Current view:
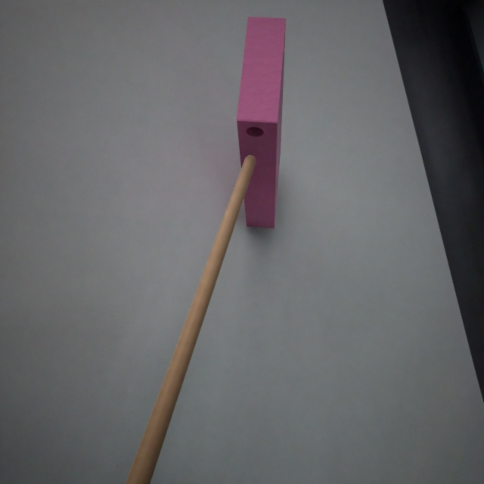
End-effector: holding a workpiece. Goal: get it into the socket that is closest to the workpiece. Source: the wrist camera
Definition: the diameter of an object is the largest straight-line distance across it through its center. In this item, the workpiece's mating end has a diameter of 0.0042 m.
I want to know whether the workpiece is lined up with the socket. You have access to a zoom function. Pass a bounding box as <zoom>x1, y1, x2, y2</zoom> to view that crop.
<zoom>170, 100, 330, 260</zoom>
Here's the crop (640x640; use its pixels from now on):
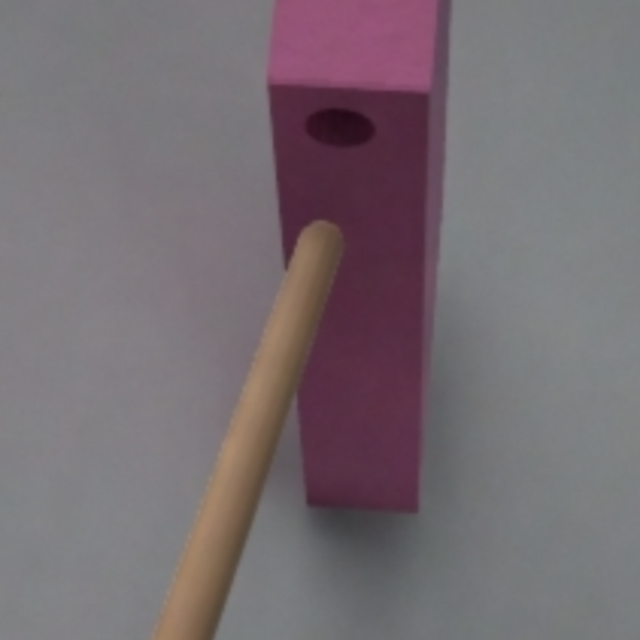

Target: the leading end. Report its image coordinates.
x=327, y=227

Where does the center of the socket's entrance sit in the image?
x=339, y=128

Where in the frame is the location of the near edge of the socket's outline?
x=341, y=108

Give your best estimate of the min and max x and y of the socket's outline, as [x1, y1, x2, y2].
[304, 108, 375, 147]

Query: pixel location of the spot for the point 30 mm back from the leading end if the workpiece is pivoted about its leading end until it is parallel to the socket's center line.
x=295, y=556

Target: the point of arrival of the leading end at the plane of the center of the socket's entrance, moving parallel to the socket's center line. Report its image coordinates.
x=333, y=158

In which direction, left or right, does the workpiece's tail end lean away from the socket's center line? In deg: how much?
left, 11 degrees

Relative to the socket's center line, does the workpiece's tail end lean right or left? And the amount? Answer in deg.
left, 11 degrees

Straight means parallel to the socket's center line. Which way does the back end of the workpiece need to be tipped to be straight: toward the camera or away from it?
The back end needs to be tipped away from the camera.

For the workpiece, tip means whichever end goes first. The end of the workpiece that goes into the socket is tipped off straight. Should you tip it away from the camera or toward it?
toward

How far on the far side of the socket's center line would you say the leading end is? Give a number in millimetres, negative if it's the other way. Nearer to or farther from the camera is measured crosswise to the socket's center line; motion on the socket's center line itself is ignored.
+5.0

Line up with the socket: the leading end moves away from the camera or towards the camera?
towards
